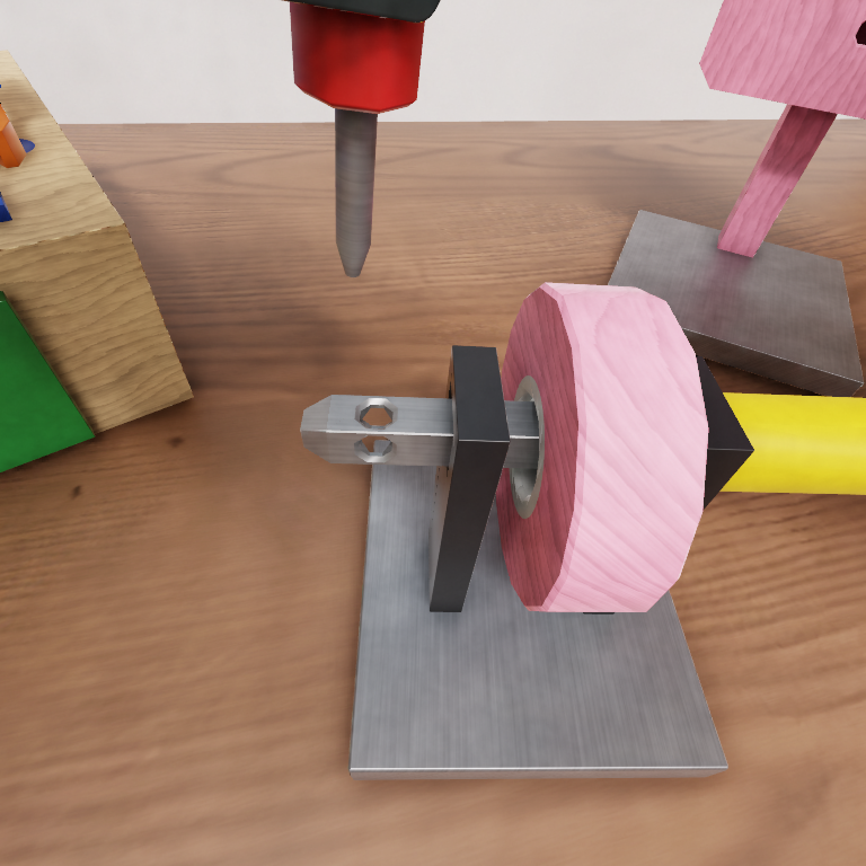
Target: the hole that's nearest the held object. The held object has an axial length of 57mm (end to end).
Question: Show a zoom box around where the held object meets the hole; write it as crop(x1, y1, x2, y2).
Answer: crop(170, 130, 600, 560)
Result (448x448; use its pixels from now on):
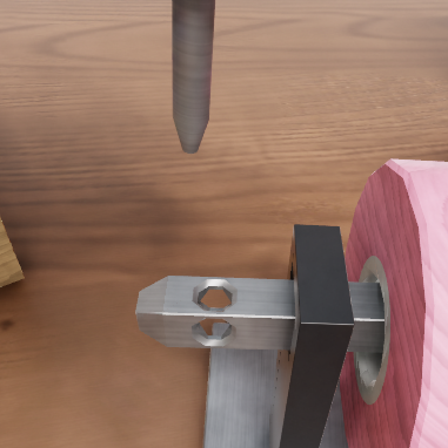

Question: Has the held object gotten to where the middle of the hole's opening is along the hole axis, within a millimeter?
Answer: no

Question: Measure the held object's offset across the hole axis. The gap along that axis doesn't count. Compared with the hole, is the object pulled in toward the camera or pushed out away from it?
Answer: Pushed out

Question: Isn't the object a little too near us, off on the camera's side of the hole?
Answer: No

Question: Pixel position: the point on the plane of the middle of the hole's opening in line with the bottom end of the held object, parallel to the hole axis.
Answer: (197, 286)

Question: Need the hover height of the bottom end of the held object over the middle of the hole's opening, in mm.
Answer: 31.6 mm

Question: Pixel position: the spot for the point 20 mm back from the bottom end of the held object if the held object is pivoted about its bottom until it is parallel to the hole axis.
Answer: (182, 18)

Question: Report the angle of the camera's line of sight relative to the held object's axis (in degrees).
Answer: 56°

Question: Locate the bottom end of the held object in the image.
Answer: (190, 150)

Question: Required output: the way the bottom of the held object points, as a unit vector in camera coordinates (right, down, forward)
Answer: [-0.14, 0.63, 0.76]

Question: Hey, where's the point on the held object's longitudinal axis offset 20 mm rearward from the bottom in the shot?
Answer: (193, 20)

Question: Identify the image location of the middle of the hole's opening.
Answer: (215, 295)

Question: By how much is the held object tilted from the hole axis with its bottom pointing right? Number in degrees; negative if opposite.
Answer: -4

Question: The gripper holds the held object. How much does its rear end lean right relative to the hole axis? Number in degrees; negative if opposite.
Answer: 4

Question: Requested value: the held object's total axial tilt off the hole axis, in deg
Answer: 4°
